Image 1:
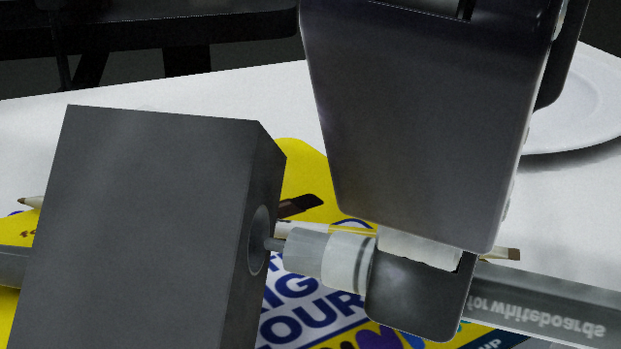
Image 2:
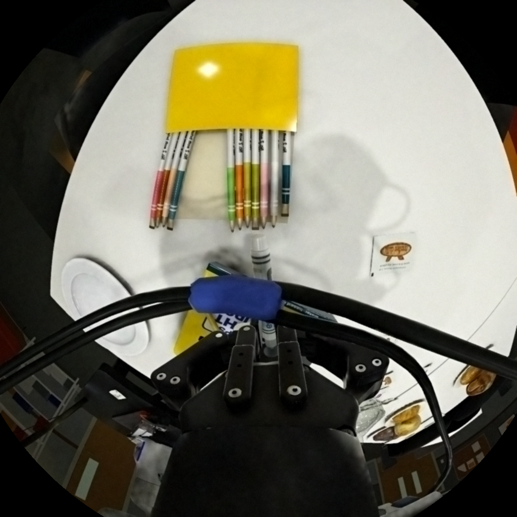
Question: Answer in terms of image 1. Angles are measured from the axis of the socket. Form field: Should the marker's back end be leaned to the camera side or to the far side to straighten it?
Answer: The back end should be leaned 6° to the far side.
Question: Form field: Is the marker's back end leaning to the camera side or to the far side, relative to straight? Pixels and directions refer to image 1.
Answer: The back end leans 6° to the camera side.
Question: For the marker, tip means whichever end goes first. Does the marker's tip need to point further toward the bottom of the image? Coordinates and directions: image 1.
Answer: Yes
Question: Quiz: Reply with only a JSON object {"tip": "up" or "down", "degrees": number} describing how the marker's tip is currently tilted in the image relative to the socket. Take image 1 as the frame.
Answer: {"tip": "up", "degrees": 5}
